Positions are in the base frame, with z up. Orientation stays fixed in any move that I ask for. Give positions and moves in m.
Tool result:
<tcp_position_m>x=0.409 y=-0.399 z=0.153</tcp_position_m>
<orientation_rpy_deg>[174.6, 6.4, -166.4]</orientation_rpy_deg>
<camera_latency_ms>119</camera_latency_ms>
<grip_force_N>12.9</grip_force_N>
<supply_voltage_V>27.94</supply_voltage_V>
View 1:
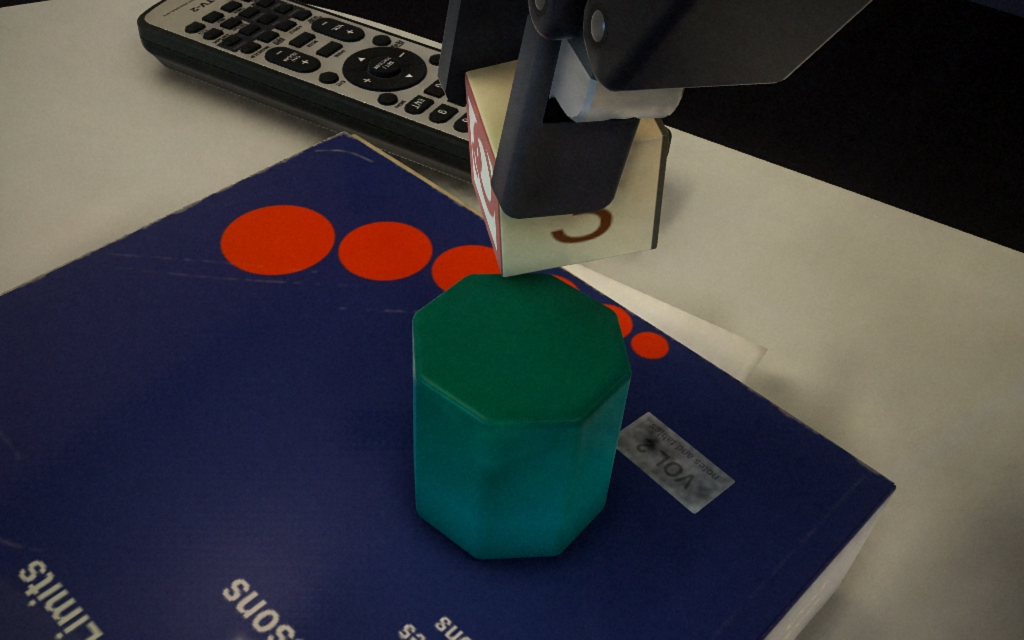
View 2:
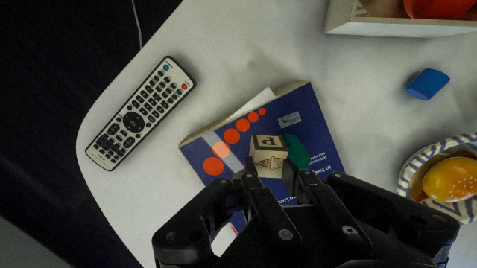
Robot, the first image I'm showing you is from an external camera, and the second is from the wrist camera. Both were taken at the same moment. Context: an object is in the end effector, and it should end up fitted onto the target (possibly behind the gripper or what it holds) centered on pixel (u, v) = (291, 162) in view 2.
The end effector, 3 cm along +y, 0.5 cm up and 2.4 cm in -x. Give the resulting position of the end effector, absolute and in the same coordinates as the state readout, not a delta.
x=0.385 y=-0.369 z=0.158
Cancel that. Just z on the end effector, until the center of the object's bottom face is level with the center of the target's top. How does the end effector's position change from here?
x=0.000 y=0.000 z=-0.003
